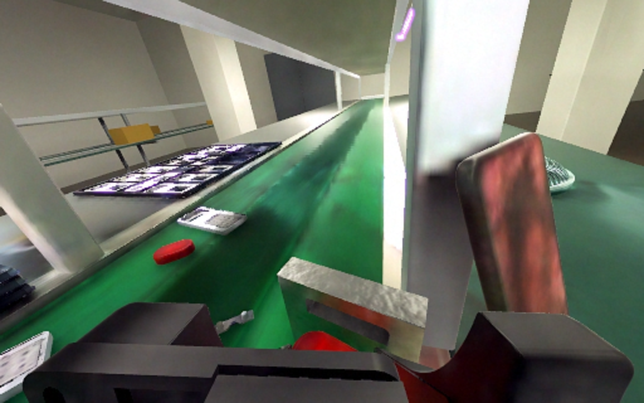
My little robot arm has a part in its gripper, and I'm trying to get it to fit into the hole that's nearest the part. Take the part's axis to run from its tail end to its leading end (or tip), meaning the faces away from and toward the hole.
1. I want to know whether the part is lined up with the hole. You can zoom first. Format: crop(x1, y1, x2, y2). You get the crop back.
crop(280, 253, 430, 403)
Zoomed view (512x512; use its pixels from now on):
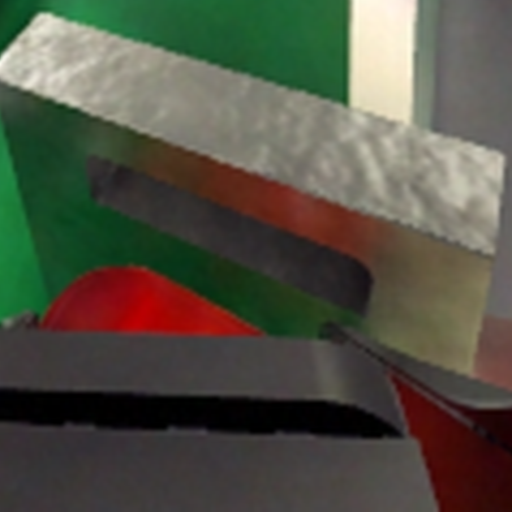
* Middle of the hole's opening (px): (216, 229)
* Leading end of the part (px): (216, 318)
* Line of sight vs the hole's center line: 60°
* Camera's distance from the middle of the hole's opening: 16.4 cm
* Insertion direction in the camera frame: [0.46, -0.45, 0.77]
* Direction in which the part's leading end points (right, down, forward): [0.47, -0.44, 0.77]
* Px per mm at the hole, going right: 5.5
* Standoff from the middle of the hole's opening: 8.6 mm
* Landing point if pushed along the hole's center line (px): (233, 277)
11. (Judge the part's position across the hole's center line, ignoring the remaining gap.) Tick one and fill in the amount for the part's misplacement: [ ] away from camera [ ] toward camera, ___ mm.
Away from camera, 12.2 mm
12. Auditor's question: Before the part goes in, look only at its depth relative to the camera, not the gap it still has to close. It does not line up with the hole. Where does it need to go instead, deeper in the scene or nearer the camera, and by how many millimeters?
Nearer the camera, 12.2 mm
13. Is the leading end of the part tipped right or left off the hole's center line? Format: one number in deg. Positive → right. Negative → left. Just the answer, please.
1
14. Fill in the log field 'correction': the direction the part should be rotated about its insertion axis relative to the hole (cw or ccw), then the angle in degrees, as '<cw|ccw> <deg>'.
ccw 8
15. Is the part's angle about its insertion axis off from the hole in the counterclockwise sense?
No.
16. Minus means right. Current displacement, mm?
-6.4 mm
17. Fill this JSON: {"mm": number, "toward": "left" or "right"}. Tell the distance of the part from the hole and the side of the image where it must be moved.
{"mm": 6.4, "toward": "left"}
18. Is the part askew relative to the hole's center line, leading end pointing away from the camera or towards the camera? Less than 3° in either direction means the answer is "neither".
neither
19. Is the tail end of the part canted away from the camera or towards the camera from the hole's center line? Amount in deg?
0°
